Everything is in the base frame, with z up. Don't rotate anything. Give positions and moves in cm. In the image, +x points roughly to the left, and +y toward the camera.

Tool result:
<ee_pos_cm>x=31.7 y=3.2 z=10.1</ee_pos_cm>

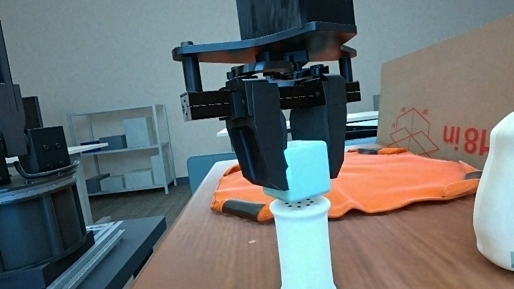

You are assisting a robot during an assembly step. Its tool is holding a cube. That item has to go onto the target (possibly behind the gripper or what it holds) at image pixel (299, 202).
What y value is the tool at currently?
3.2

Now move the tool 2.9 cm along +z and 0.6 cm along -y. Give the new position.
x=31.7 y=2.6 z=13.0
